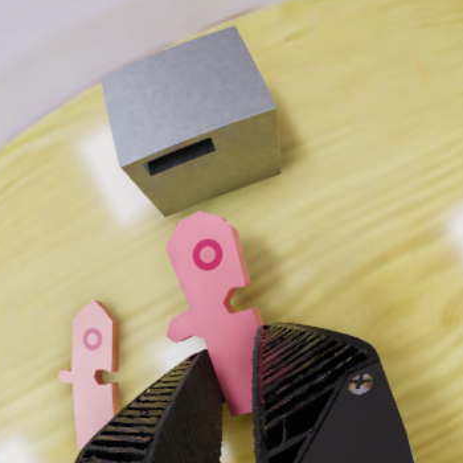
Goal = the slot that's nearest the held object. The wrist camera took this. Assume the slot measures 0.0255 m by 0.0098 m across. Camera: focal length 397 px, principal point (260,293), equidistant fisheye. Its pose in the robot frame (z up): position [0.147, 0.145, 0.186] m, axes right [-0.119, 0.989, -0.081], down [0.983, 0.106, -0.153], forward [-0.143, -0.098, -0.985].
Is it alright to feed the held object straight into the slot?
No. Swing the held object's tail end 6° nearer to the camera, pivoting on its leading end. Twist it 10° clockwise, as seen from its tail end. Move the held object 1.9 mm to the right. Then push it straight in.
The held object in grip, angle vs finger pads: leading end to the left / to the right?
Right
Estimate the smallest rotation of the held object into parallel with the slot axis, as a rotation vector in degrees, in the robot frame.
[3, -6, 0]
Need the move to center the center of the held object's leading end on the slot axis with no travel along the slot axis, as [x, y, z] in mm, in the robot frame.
[-0.9, 1.7, -0.3]
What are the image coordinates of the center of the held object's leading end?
(193,217)
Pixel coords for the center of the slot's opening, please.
(179,157)
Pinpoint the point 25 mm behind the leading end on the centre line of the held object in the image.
(218,288)
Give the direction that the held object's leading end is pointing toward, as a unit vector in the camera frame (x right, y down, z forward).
[-0.34, -0.94, 0.06]
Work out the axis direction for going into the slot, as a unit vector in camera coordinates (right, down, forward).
[-0.34, -0.93, 0.17]
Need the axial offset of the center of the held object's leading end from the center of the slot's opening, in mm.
24.2
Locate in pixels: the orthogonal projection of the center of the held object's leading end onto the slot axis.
(198,215)
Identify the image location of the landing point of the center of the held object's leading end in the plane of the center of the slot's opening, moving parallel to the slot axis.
(174,158)
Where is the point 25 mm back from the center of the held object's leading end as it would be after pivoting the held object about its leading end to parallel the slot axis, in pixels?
(216,287)
